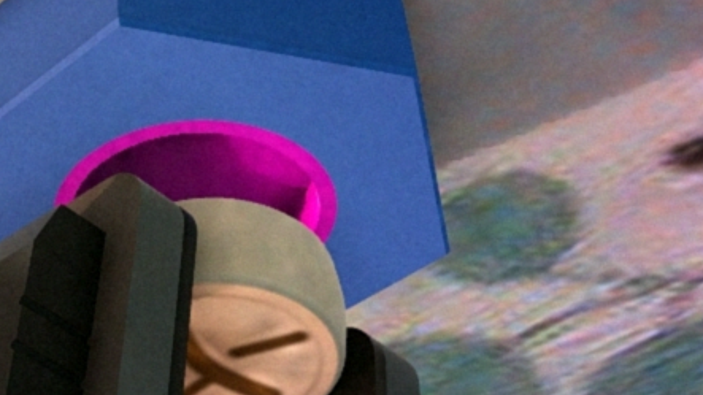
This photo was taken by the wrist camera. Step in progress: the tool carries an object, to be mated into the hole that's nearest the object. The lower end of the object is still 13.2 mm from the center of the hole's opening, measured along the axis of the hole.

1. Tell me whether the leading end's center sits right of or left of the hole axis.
right
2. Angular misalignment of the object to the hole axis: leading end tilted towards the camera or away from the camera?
away
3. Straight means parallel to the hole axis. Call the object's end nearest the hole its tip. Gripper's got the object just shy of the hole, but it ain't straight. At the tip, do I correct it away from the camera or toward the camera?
Toward
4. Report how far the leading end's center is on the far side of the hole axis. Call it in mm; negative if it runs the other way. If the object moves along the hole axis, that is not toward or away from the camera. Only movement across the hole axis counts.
-6
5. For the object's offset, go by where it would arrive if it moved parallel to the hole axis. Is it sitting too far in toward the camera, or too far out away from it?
Too far in toward the camera
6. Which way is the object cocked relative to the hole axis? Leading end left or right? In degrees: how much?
right, 1 deg
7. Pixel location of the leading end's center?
x=207, y=282
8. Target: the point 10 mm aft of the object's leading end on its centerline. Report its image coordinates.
x=211, y=365
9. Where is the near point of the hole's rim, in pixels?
x=189, y=133
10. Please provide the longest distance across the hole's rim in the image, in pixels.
249 px
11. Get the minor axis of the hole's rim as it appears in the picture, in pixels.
158 px
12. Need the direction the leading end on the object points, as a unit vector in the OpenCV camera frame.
[0.00, -0.70, 0.71]
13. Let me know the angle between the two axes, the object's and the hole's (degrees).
4 deg
